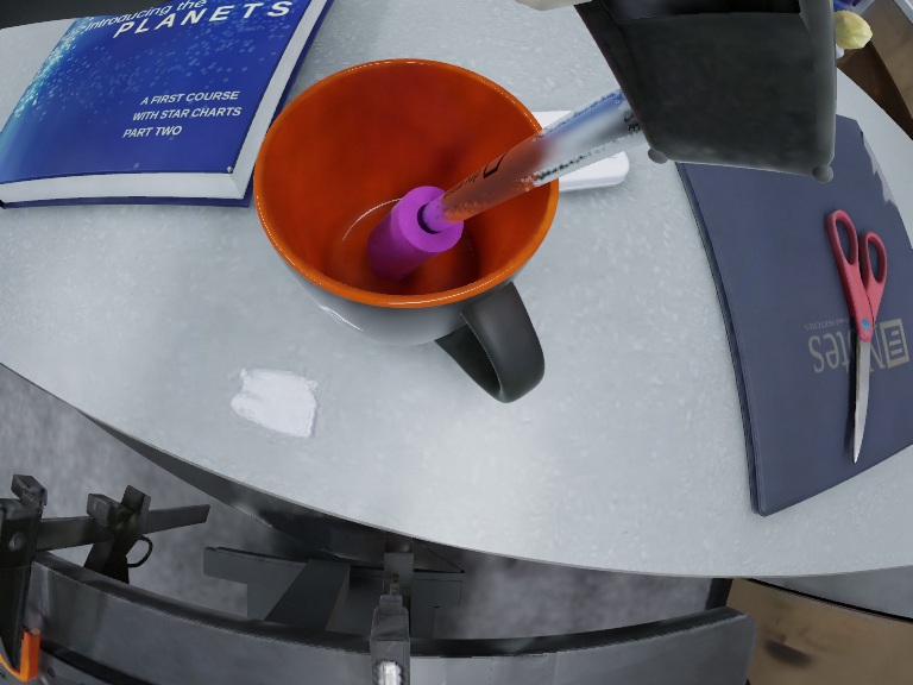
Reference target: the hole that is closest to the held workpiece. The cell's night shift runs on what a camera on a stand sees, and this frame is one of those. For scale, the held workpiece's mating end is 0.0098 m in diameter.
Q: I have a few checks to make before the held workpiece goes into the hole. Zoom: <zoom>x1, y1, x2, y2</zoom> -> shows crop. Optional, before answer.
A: <zoom>390, 140, 510, 260</zoom>
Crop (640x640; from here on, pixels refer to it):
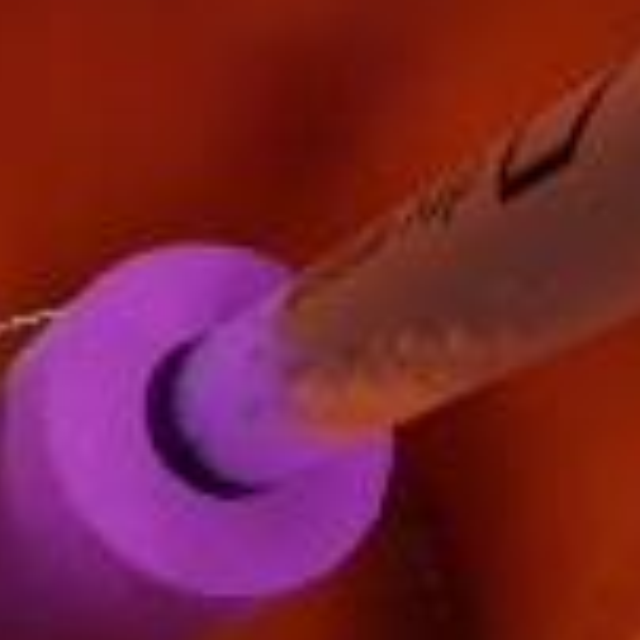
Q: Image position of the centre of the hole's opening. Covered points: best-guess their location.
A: (224, 416)
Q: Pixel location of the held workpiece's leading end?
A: (245, 409)
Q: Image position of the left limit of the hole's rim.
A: (143, 406)
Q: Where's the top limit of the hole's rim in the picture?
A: (225, 336)
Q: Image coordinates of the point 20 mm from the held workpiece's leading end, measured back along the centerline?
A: (367, 338)
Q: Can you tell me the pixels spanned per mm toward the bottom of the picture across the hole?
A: 15.2
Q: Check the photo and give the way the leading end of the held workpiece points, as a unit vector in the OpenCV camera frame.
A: [-0.37, -0.07, 0.93]
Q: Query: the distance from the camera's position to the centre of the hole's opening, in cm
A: 14.6 cm
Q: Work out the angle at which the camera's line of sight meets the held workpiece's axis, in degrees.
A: 22.2
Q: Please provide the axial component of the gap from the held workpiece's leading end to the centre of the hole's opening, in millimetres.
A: 2.0
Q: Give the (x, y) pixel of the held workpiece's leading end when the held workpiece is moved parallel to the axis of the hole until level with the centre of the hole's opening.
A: (233, 418)
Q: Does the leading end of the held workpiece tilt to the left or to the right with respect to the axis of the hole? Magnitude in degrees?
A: 3.4° right
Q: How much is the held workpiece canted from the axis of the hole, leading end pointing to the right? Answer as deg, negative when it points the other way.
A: 3.4
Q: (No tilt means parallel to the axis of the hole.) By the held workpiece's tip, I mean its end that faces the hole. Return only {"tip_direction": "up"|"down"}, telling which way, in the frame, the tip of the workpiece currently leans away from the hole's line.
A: {"tip_direction": "up"}
